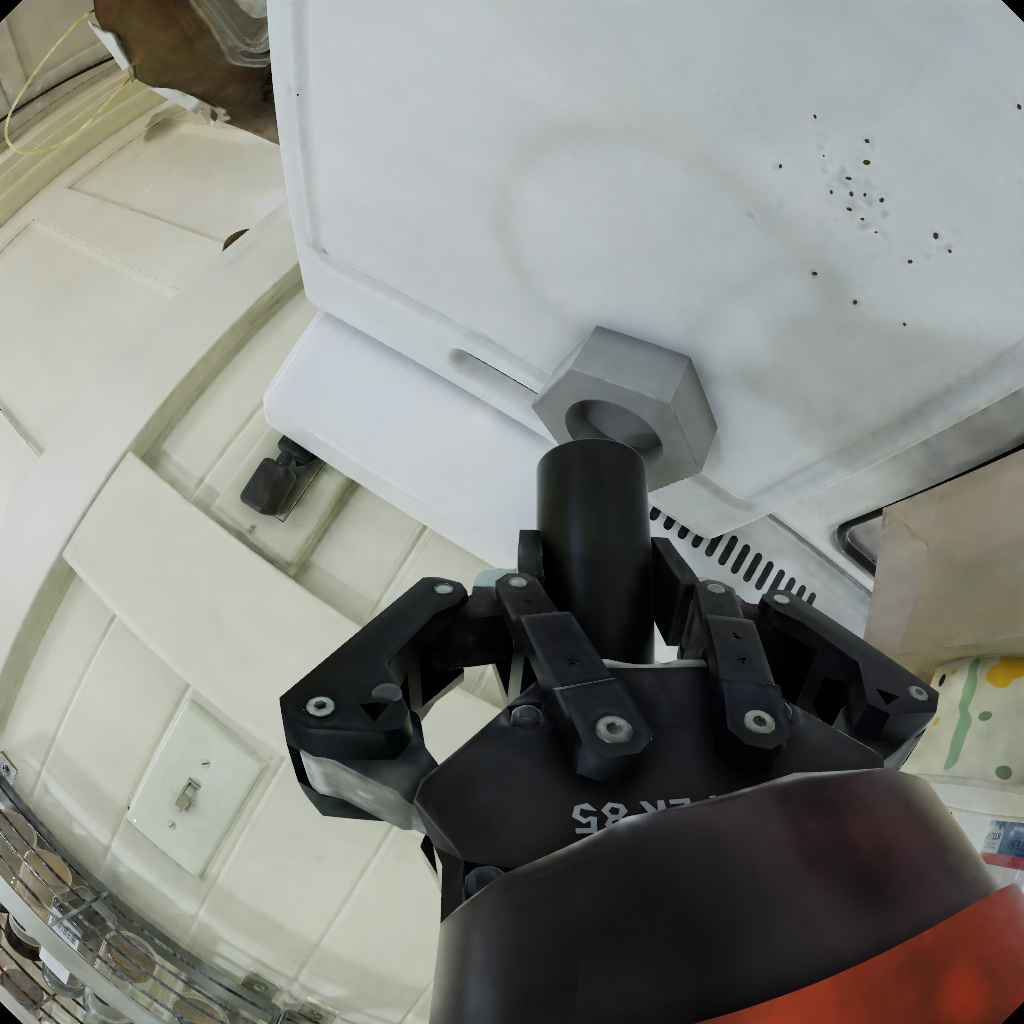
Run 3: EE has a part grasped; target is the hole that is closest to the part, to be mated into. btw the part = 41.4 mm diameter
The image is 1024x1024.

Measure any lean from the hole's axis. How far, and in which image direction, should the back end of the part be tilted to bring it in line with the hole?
25° to the left
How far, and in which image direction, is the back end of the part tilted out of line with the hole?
25° to the right
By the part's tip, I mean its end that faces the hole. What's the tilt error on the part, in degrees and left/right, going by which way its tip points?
25° left
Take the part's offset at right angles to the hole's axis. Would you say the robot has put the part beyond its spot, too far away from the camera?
No
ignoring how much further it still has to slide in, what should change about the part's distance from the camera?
make it farther
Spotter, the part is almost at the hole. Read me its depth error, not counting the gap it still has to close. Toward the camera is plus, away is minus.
+7 mm
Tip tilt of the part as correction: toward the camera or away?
As correction, the tip should be tilted 7° toward the camera.
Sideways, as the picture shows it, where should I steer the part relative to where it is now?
Further right
